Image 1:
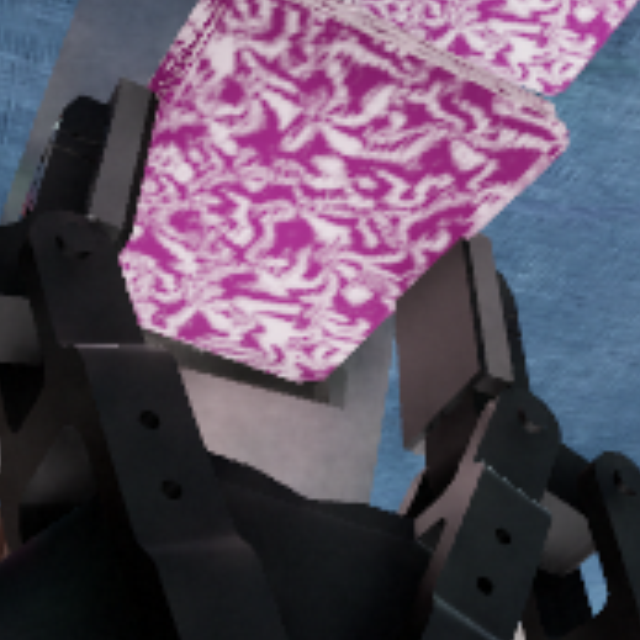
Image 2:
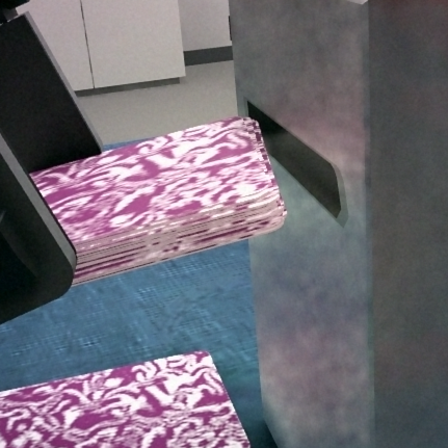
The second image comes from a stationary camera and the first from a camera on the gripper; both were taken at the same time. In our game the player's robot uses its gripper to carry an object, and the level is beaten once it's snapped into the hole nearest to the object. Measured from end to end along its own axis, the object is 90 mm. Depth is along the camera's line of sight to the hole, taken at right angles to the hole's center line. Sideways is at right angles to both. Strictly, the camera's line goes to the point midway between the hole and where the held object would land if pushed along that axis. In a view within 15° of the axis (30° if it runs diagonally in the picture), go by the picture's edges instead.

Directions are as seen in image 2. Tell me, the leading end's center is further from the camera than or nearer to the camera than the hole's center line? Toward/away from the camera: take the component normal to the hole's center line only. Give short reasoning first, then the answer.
Image 2: leading end at (271, 161), hole at (286, 149)
Image 1: leading end at (176, 330), hole at (185, 346)
Let g be the gap along the axis, d the offset away from image 2's camera, and s the offset downward in image 2
s ≈ 2.0 mm
In image 2 it looks 3.4 mm out along the axis: 0.96 g + 0.26 d = 3.4
In image 1 it looks -3.2 mm across the axis (right is positive): 0.84 d - 0.54 s = -3.2
Solving: g = 4.2 mm, d = -2.5 mm
Answer: nearer

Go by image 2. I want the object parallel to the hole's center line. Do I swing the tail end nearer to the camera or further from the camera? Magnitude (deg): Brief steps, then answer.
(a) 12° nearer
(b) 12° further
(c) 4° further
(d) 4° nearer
If it were straight, the object would be seen about 76° from end-on
It's seen about 88° from end-on
Its tail end leans 88 - 76 = 12° further from the camera, so its leading end points nearer to the camera
Answer: a

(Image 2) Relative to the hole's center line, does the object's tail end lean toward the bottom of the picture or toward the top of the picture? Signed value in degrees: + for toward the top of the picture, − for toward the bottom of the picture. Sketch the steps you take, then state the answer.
Leading end at (271, 161)
30 mm back along its center line: (128, 199)
If it were straight, that would be at (122, 182)
The difference has a component of 18.4 px toward the bottom of the picture
At about 5.07 px/mm, that's 18.4 / 5.07 = 3.6 mm
Its tail end leans asin(3.6 / 30) = 7° that way, so its leading end points toward the top of the picture
Answer: -7
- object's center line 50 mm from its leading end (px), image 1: (291, 192)
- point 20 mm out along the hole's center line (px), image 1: (206, 309)
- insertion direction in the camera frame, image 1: [-0.25, 0.46, 0.85]
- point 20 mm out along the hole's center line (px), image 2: (191, 162)
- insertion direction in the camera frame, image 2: [0.94, -0.17, 0.28]
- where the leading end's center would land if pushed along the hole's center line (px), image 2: (291, 158)
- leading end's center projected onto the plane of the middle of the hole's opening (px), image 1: (172, 337)

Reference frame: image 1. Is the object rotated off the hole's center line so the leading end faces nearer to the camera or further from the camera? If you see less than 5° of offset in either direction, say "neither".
nearer

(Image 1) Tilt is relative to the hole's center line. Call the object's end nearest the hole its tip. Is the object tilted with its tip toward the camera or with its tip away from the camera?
It's tilted 13° with its tip toward the camera.
